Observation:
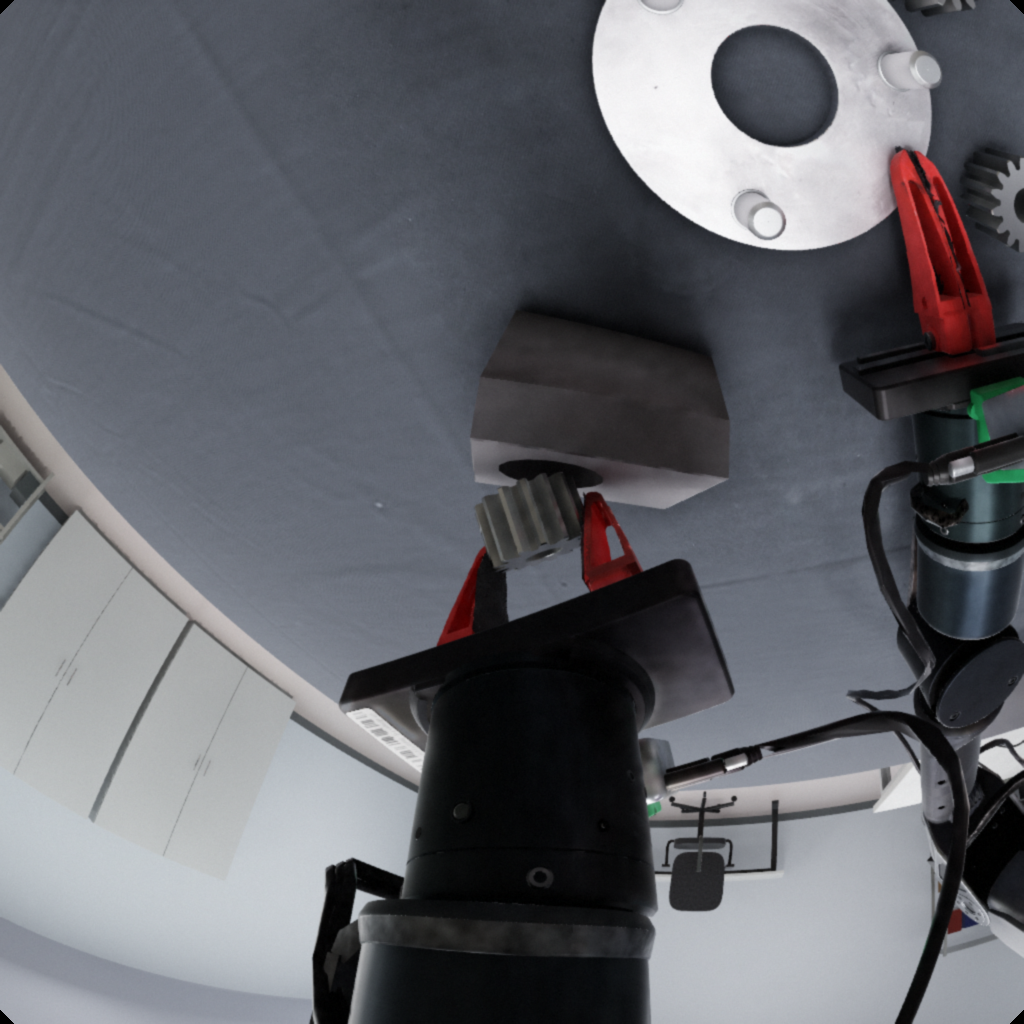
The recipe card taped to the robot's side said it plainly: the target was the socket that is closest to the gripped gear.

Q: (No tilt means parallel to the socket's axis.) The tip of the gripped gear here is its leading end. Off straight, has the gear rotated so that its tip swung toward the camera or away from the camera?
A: Away from the camera

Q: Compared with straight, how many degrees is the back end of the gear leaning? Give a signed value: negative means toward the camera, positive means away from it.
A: -7°

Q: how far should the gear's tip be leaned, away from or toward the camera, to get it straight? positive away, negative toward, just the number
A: -7°

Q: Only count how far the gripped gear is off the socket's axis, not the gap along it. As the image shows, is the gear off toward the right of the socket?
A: No

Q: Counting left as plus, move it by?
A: -10.0 mm

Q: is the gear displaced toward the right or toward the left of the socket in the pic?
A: toward the left

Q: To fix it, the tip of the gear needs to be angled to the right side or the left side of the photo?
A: It needs to be angled to the right side.

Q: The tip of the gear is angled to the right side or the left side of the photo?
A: It is angled to the left side.

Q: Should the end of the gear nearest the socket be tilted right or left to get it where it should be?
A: right
